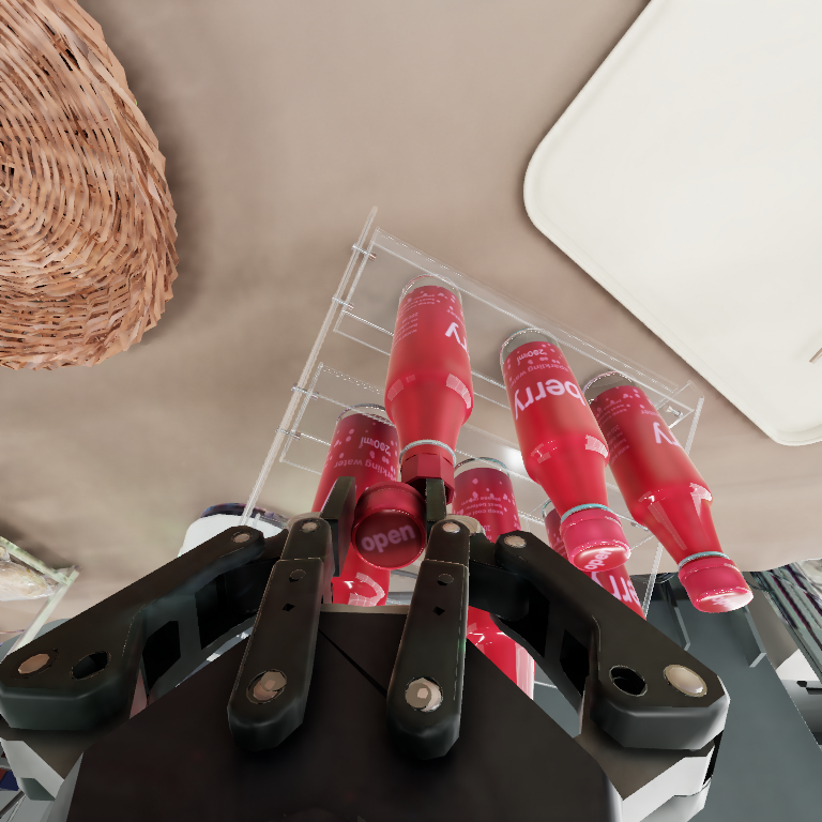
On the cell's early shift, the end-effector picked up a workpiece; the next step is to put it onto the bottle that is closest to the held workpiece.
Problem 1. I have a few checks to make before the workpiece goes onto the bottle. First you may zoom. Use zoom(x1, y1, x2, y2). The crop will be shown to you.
zoom(270, 380, 490, 600)
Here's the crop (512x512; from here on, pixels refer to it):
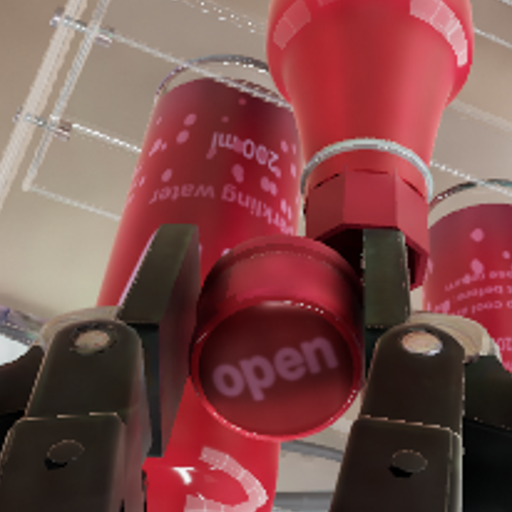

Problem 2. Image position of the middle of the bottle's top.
x=364, y=265

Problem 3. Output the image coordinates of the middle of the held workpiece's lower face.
x=282, y=309

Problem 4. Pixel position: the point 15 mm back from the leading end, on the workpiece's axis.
x=277, y=361

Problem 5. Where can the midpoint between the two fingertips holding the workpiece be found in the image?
x=286, y=282

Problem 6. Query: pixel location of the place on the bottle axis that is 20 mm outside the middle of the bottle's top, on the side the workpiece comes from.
x=362, y=362

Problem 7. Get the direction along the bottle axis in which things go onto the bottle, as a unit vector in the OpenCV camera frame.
[0.05, -0.64, 0.77]

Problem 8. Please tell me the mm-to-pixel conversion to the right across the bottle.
5.5

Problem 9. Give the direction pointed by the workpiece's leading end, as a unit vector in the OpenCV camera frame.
[0.01, -0.30, 0.95]

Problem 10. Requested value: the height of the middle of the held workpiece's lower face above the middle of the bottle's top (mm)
9.9 mm

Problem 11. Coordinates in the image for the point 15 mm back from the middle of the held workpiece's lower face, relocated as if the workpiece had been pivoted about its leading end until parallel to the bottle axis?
x=274, y=388

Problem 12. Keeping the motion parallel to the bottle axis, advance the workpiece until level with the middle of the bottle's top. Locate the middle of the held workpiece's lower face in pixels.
x=287, y=263

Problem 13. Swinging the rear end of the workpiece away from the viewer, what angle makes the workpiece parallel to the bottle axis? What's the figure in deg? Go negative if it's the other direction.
23

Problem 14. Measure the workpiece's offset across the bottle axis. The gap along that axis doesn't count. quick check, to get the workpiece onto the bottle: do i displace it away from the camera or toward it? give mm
toward the camera, 1.1 mm

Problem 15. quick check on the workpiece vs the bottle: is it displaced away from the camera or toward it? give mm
away from the camera, 1.1 mm

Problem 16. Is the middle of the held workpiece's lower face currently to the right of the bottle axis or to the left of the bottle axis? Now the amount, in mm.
Left, 14.0 mm

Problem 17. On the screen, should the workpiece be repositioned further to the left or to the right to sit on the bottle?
It should be repositioned further to the right.

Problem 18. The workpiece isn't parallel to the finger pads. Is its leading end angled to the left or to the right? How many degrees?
0°

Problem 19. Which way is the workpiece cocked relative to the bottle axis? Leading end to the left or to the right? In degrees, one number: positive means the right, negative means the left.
-1
